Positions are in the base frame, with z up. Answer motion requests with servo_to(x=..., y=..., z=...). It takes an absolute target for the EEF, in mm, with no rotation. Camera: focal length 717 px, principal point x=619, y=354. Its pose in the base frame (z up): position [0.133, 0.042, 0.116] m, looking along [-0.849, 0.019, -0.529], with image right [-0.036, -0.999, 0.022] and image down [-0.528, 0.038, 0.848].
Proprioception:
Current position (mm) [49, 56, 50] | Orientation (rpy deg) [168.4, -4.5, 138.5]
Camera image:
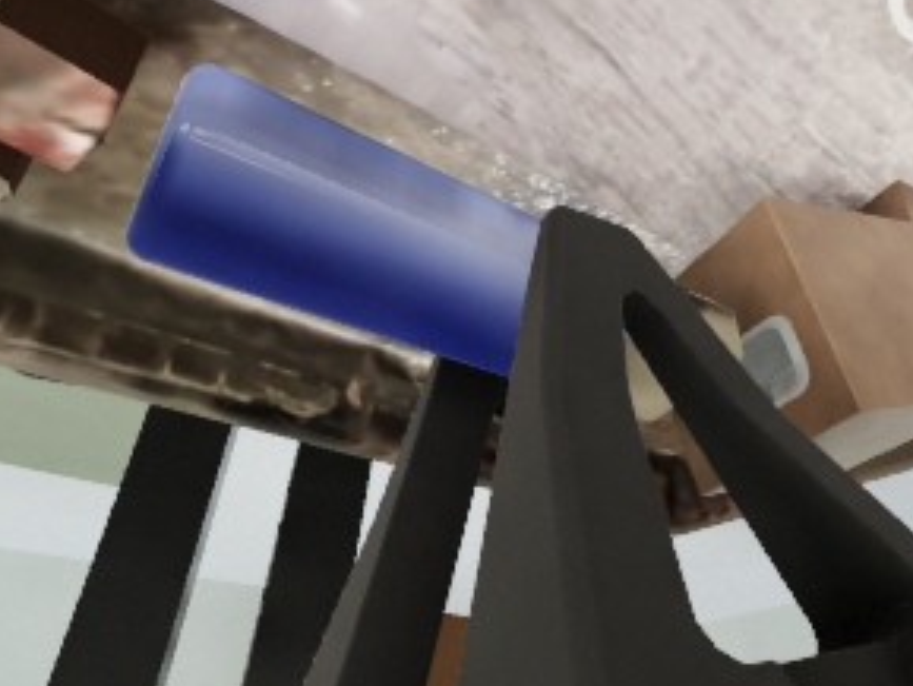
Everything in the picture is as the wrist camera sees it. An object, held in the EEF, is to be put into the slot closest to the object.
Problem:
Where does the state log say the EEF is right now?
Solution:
[49, 56, 50]
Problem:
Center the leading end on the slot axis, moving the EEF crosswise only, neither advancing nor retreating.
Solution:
servo_to(x=47, y=57, z=52)
